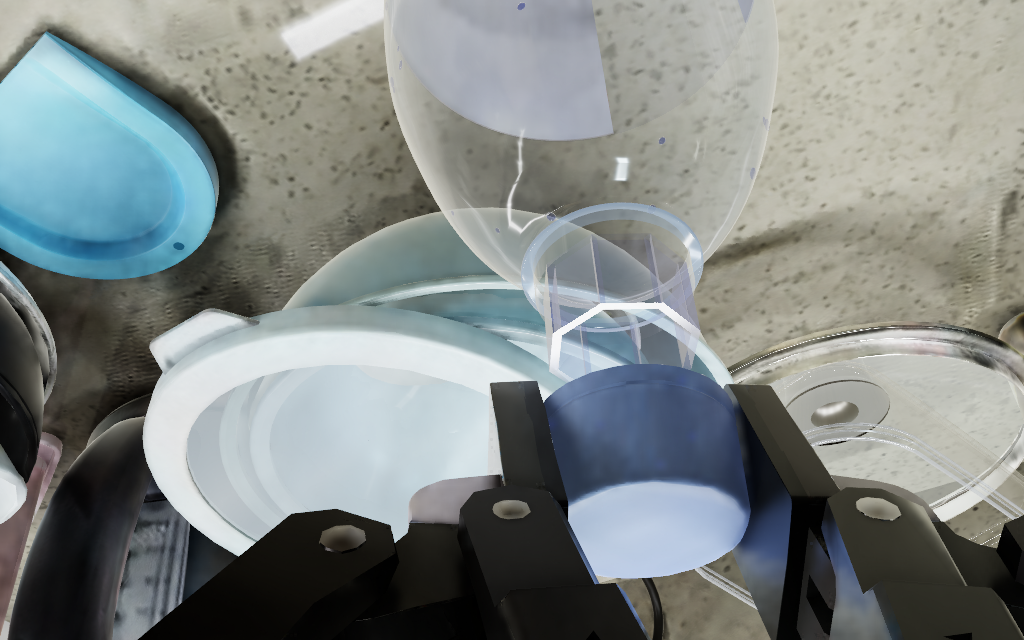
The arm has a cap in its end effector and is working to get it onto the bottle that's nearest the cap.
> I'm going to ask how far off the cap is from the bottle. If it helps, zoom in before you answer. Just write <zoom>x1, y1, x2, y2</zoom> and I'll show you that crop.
<zoom>440, 230, 830, 620</zoom>
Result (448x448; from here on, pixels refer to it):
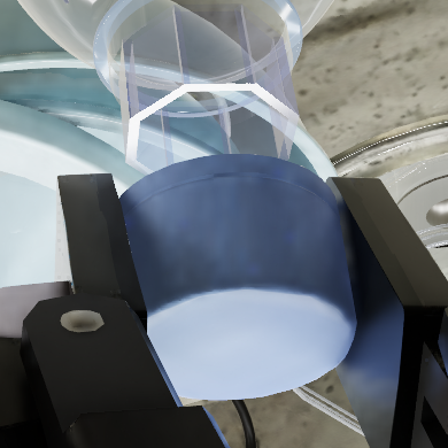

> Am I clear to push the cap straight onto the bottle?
Yes. It's lined up and straight, so push it straight on.
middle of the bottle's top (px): (211, 139)
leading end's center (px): (221, 221)
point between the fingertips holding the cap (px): (213, 242)
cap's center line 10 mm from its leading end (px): (229, 288)
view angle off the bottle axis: 51.3°
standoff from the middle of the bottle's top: 14 mm
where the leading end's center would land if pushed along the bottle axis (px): (209, 139)
